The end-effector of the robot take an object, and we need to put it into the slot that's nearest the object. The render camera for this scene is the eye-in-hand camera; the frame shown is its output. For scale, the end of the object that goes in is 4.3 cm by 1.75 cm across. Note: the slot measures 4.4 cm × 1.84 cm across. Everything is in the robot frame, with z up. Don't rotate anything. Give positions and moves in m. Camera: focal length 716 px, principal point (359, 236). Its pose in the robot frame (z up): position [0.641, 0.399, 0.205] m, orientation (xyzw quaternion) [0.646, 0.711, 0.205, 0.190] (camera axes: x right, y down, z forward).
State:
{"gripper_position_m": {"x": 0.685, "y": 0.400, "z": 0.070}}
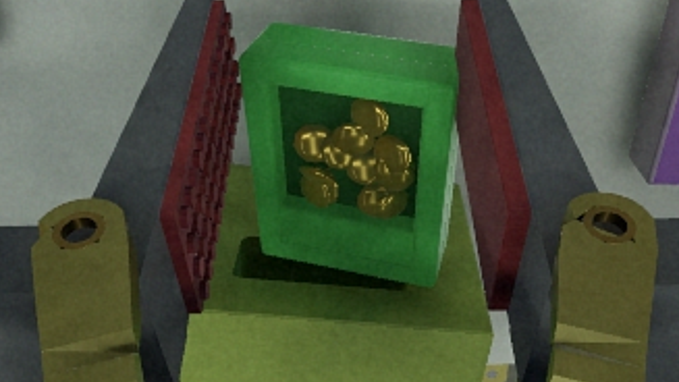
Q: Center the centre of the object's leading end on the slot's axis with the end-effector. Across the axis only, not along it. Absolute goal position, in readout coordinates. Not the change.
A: {"x": 0.685, "y": 0.393, "z": 0.070}

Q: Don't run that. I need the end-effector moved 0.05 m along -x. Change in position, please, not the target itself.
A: {"x": -0.050, "y": 0.000, "z": 0.000}
